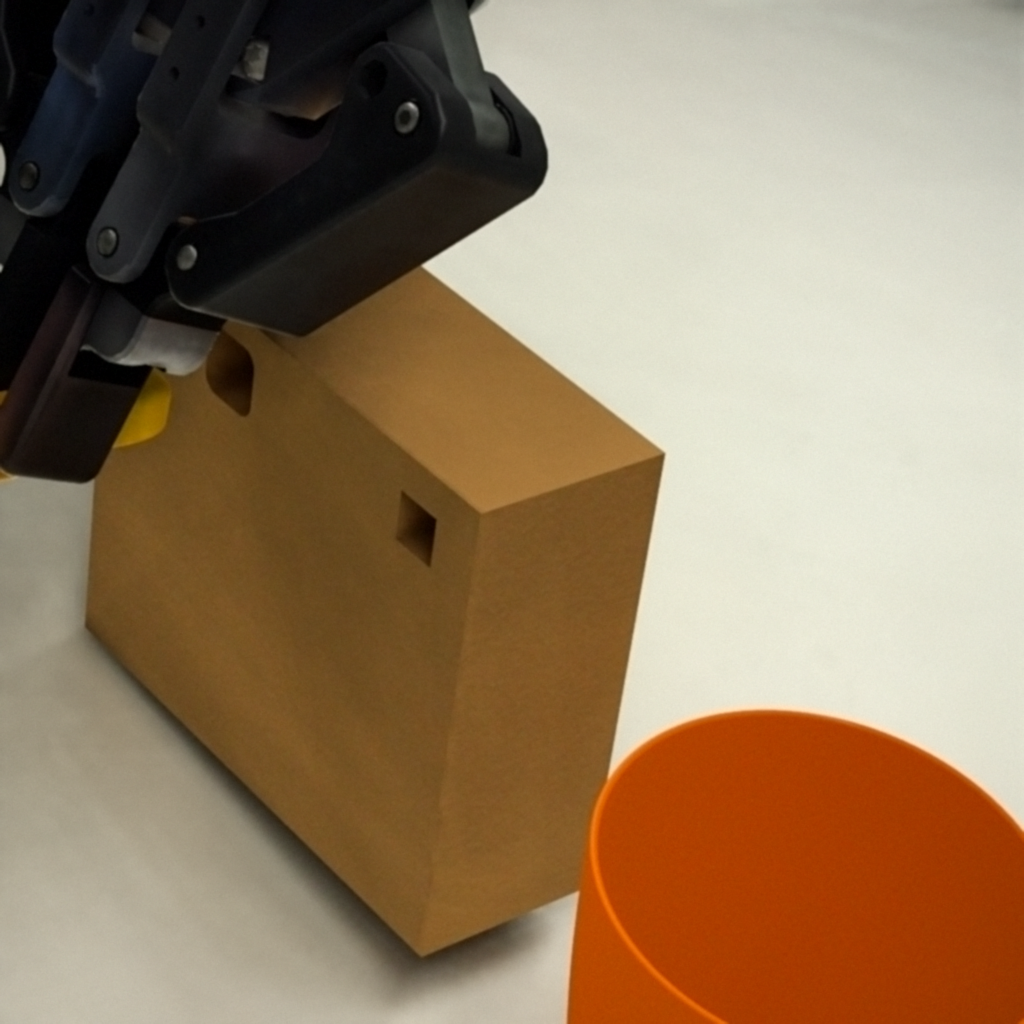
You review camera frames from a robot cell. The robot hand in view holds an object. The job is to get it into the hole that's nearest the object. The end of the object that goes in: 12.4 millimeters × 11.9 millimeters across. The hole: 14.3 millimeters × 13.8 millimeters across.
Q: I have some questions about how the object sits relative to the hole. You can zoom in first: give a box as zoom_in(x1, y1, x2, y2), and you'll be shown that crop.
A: zoom_in(60, 210, 280, 430)
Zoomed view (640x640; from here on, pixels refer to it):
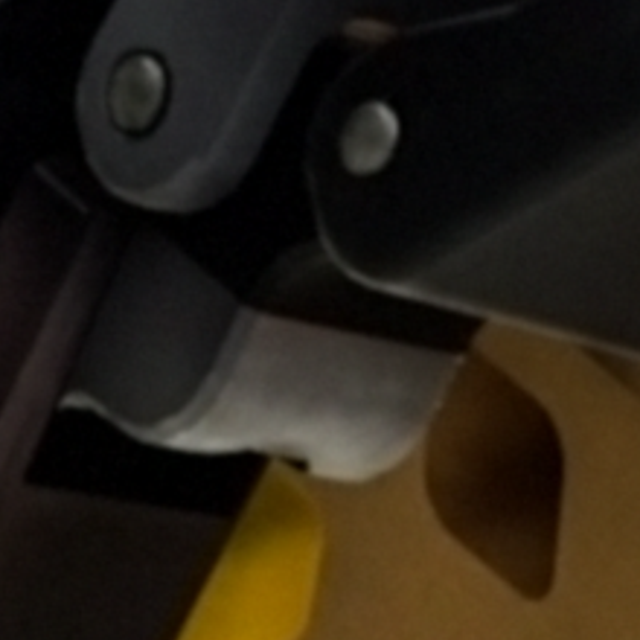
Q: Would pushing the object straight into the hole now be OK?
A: Not yet. Twist the object 6 degrees counterclockwise, as seen from its rear end. Then push it straight in.
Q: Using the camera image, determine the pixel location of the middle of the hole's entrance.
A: [493, 468]
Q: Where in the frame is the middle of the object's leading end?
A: [279, 531]
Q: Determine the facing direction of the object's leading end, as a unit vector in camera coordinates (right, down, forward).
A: [0.77, -0.25, 0.59]
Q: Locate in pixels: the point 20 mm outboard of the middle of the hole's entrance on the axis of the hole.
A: [212, 547]
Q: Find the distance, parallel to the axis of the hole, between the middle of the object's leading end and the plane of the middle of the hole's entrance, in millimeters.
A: 15.2 mm
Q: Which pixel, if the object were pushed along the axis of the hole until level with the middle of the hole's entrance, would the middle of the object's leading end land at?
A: [491, 471]
